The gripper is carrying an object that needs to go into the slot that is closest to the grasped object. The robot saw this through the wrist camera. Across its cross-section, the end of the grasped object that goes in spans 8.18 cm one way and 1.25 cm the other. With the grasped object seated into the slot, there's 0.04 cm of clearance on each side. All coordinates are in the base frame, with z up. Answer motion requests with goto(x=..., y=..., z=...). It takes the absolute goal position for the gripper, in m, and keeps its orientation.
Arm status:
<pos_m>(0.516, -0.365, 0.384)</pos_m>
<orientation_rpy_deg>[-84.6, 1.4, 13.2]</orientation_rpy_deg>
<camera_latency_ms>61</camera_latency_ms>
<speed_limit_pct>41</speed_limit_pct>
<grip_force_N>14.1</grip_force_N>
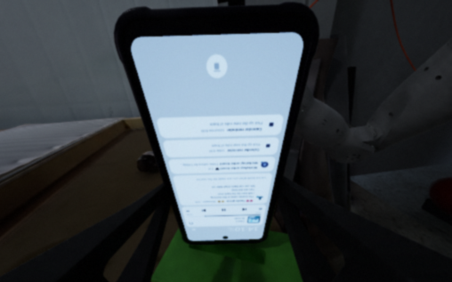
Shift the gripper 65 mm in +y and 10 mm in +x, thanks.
goto(x=0.526, y=-0.300, z=0.384)
